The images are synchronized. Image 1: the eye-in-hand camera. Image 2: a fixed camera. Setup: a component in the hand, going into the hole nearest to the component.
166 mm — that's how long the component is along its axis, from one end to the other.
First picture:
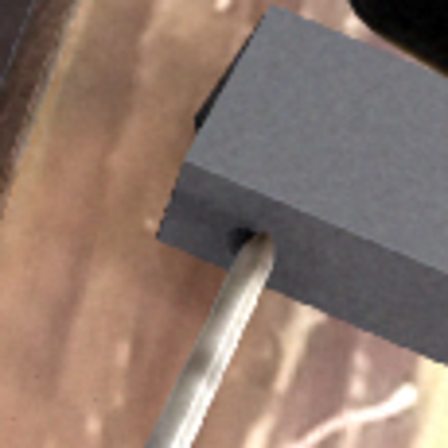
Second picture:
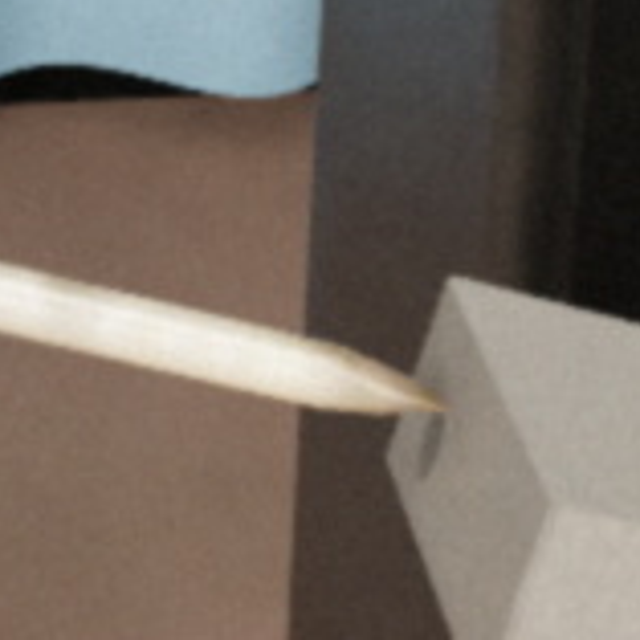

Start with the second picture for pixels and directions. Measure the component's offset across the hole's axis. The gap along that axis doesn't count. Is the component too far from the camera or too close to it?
Too close to the camera, by 3 mm.

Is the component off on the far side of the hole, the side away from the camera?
No

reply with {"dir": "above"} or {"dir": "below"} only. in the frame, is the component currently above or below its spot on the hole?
{"dir": "above"}

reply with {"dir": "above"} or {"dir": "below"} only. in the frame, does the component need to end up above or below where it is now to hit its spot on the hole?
{"dir": "below"}
